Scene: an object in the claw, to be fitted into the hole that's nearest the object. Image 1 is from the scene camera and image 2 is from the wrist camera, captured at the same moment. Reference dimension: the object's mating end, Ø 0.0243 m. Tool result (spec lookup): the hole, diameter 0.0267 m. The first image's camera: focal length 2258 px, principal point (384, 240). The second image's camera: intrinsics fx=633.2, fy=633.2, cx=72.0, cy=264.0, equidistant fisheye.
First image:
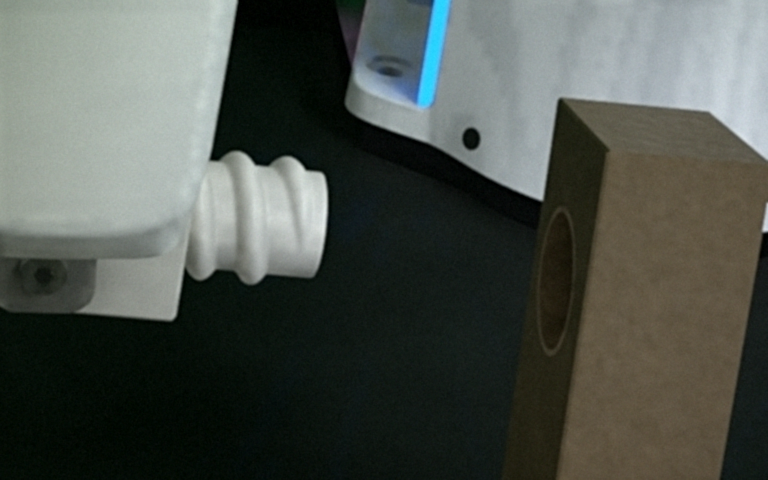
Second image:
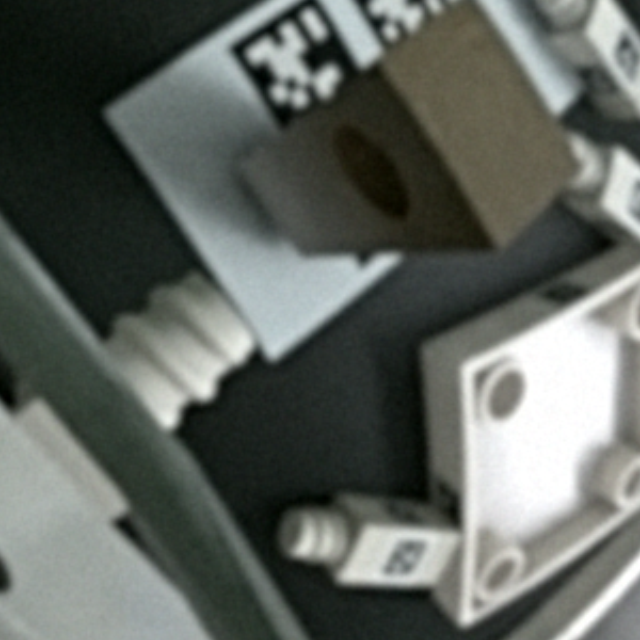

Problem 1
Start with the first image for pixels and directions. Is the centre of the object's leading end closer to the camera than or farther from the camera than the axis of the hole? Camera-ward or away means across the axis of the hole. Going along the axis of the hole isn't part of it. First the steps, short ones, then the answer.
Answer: The first image: leading end at (316, 225), hole at (555, 280)
The second image: leading end at (224, 308), hole at (371, 174)
Let g be the gap along the axis, d the offset away from the first image's camera, and s the offset downward in the first image
s ≈ -6.7 mm
In the first image it looks 45.3 mm out along the axis: 0.97 g + 0.24 d = 45.3
In the second image it looks 3.5 mm across the axis (down is positive): -0.99 d + 0.13 s = 3.5
Solving: g = 47.8 mm, d = -4.4 mm
Answer: Closer
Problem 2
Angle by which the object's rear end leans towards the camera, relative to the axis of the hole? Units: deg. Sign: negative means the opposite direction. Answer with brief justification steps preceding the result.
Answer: If it were straight, the object would be seen about 83° from end-on
It's seen about 80° from end-on
Its rear end leans 83 - 80 = 3° closer to the camera, so its leading end points farther from the camera
Answer: 3
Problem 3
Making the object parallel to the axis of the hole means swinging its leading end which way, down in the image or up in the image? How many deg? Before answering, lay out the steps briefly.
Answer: Leading end at (316, 225)
20 mm back along its center line: (210, 214)
If it were straight, that would be at (209, 216)
The difference has a component of 1.4 px up in the image
At about 5.4 px/mm, that's 1.4 / 5.4 = 0.3 mm
Its rear end leans asin(0.3 / 20) = 1° that way, so its leading end points down in the image
Answer: Up, 1°
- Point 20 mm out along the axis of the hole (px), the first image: (453, 272)
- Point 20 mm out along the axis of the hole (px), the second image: (308, 223)
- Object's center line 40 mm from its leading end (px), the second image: (73, 428)
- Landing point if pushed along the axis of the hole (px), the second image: (391, 178)
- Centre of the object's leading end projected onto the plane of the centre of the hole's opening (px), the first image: (564, 246)
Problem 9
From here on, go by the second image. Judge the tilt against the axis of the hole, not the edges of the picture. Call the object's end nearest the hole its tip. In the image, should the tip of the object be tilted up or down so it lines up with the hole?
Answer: down
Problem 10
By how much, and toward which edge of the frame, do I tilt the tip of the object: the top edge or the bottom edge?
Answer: 3° toward the bottom edge
